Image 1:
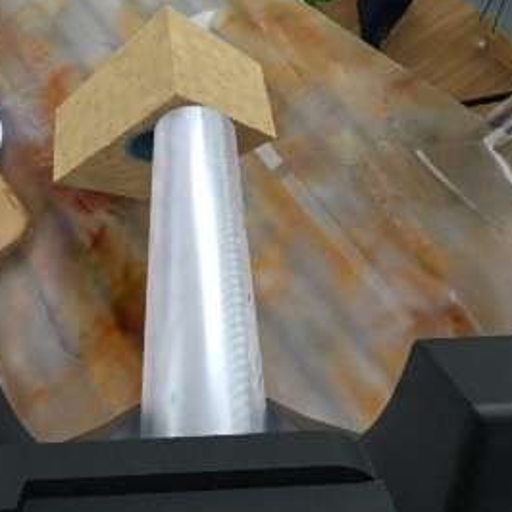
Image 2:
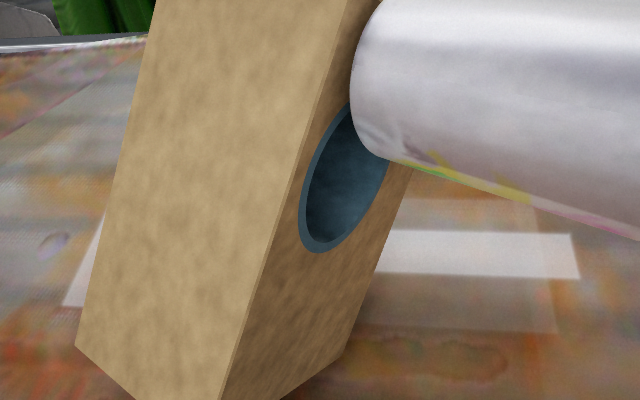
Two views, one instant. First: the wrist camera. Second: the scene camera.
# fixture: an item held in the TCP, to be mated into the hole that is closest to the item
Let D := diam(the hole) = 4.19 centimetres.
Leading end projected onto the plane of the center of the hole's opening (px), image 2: x=379, y=67
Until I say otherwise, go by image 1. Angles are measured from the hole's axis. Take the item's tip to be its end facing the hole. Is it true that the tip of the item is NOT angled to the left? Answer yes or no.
yes
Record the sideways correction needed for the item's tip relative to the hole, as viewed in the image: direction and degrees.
Left, 5°
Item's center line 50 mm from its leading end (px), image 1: x=197, y=220
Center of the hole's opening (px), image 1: x=166, y=146
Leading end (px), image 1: x=194, y=133
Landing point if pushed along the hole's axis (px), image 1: x=193, y=122
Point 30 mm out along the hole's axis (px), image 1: x=171, y=195
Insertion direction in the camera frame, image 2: [-0.81, -0.39, 0.44]
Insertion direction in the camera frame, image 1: [-0.12, -0.91, 0.40]
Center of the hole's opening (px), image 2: x=352, y=172
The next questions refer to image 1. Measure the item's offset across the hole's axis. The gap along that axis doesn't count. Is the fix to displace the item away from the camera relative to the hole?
Yes
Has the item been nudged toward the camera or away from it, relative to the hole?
Toward it
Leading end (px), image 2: x=402, y=75
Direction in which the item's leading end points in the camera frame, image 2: [-0.72, -0.31, 0.63]
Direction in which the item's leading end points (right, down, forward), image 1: [-0.04, -0.81, 0.58]
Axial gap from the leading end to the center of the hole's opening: 6.5 mm
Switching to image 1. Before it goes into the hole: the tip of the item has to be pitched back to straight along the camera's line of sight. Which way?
Toward the lens
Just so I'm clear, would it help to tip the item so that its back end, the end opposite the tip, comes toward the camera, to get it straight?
No
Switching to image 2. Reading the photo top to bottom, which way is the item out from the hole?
Toward the top
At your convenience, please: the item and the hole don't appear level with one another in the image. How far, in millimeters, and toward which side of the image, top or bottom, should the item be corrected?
Toward the bottom, 27.6 mm
